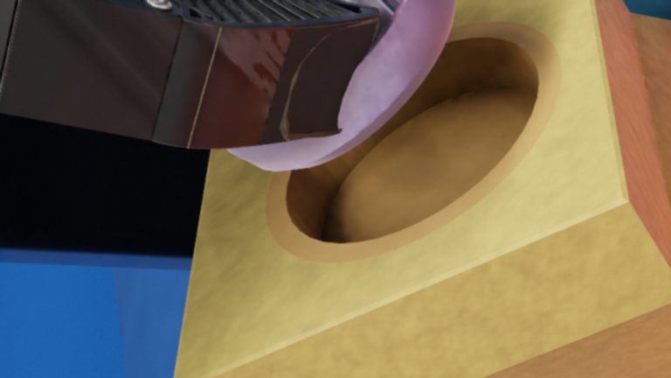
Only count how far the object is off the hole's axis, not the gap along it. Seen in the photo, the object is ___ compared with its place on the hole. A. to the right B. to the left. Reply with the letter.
B
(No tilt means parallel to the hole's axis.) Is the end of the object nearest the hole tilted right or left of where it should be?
right
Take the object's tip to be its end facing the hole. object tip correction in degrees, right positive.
-10
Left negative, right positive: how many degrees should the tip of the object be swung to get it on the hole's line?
-10°
